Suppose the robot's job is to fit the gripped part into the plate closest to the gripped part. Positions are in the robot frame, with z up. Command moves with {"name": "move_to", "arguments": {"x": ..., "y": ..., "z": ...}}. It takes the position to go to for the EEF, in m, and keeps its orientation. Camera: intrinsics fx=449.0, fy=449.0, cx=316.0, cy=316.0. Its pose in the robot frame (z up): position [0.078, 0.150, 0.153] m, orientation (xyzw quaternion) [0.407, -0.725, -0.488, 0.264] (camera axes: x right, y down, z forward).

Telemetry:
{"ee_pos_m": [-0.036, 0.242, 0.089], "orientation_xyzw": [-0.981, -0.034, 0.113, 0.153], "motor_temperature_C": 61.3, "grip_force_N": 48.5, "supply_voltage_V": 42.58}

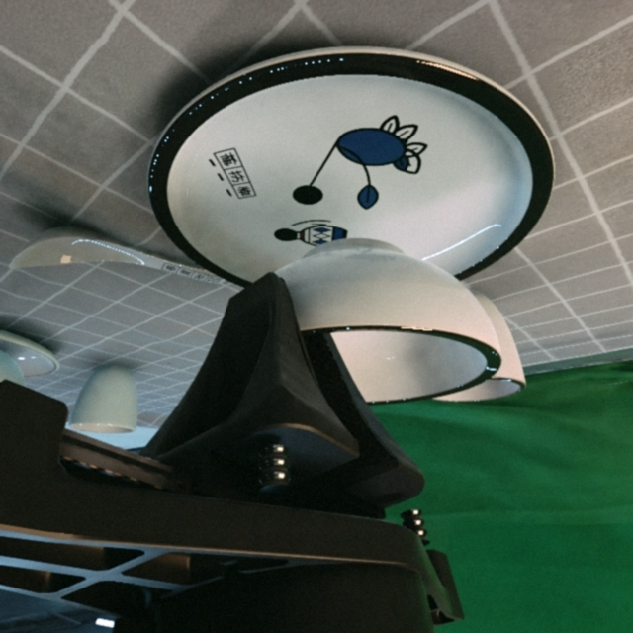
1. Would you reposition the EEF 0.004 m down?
{"name": "move_to", "arguments": {"x": -0.036, "y": 0.242, "z": 0.085}}

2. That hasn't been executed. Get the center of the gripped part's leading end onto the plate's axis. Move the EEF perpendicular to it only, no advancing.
{"name": "move_to", "arguments": {"x": -0.042, "y": 0.250, "z": 0.089}}
